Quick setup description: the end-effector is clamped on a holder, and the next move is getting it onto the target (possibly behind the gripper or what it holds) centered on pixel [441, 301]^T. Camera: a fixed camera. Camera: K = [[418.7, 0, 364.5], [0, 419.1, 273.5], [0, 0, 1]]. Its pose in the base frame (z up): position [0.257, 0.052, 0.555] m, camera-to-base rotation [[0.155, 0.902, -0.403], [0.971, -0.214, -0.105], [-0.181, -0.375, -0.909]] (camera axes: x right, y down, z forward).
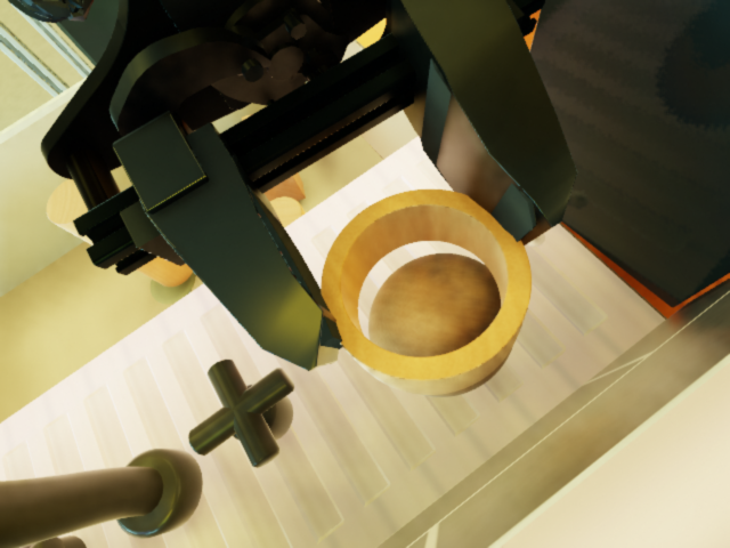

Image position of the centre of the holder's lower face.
(426, 303)
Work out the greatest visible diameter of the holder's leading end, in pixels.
182 px
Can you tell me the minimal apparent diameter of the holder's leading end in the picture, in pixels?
169 px
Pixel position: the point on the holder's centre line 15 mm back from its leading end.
(420, 275)
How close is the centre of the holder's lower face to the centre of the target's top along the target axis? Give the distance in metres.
0.0078 m
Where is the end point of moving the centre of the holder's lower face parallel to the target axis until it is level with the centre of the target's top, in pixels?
(428, 312)
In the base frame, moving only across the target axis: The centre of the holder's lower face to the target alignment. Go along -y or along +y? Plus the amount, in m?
+y, 0.0036 m
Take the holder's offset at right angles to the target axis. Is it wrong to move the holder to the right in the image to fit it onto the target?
No
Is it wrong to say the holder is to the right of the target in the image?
Yes
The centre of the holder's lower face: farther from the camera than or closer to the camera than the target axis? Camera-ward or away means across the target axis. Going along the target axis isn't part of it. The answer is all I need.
closer
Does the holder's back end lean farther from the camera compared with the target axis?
yes
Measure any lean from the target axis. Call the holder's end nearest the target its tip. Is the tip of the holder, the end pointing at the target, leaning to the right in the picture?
Yes
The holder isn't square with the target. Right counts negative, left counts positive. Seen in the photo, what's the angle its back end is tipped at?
2°
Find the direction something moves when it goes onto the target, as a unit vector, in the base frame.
[0.00, 0.00, -1.00]
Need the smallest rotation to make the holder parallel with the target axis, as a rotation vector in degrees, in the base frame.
[-1, 3, 0]
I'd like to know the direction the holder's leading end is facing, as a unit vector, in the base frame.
[0.05, 0.02, -1.00]
